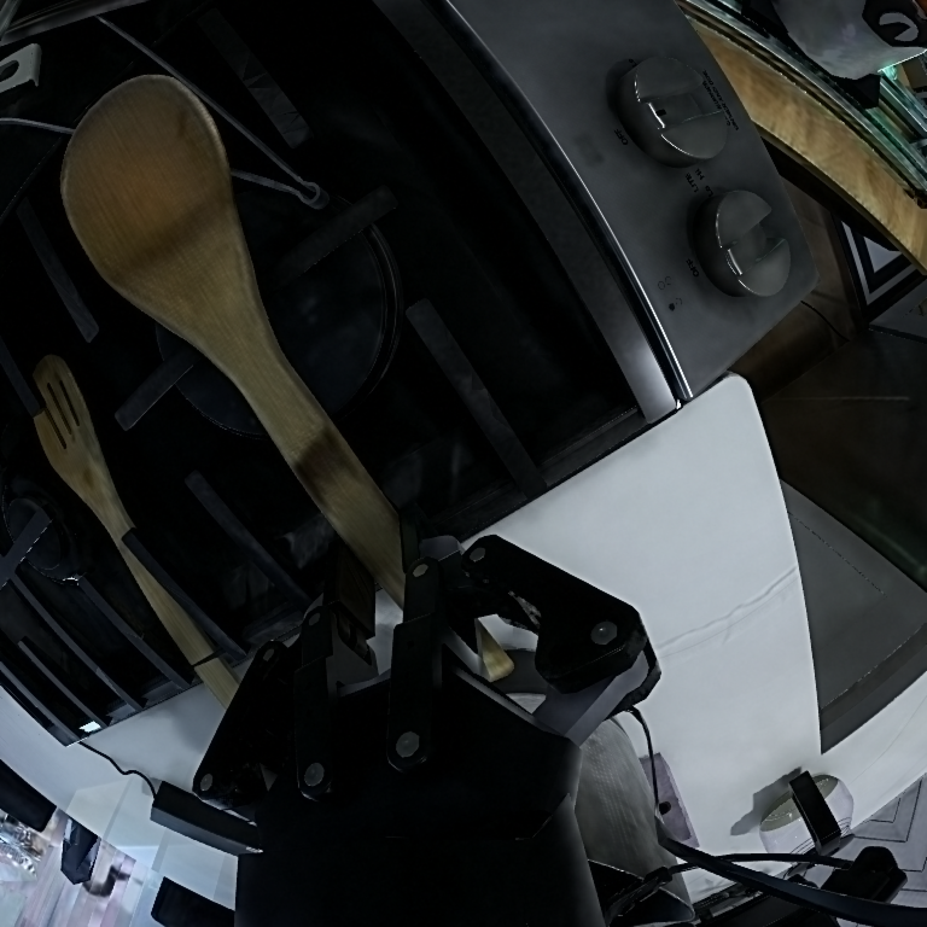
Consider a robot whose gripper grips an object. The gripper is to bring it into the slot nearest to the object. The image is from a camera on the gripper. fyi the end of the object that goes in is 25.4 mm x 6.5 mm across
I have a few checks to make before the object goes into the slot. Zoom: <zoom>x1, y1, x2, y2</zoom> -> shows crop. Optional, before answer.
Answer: <zoom>440, 600, 760, 920</zoom>
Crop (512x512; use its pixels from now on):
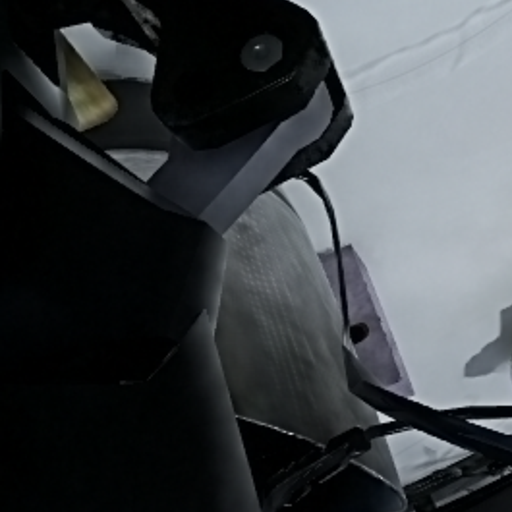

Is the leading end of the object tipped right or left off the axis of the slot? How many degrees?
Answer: left, 4 deg

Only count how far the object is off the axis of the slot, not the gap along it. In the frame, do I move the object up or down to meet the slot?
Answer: down

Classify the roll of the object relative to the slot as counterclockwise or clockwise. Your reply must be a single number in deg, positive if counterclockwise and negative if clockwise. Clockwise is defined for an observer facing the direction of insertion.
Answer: 1

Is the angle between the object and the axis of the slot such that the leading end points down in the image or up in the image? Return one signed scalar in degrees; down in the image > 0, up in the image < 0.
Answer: -4

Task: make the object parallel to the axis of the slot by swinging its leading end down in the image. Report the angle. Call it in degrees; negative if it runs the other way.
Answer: 4

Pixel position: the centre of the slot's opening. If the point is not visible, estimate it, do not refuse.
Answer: (336, 342)

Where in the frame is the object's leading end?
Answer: (83, 122)

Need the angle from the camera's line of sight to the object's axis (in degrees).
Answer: 43 deg

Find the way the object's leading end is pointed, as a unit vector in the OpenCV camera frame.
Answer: [0.47, 0.78, 0.42]

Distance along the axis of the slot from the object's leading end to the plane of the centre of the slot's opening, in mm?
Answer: Can't tell exactly at this size: roughly 196 to 238 mm. A closer look would help.

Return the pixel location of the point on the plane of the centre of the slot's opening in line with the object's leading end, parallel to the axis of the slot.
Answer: (294, 336)

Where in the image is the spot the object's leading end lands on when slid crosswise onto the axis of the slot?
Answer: (143, 127)
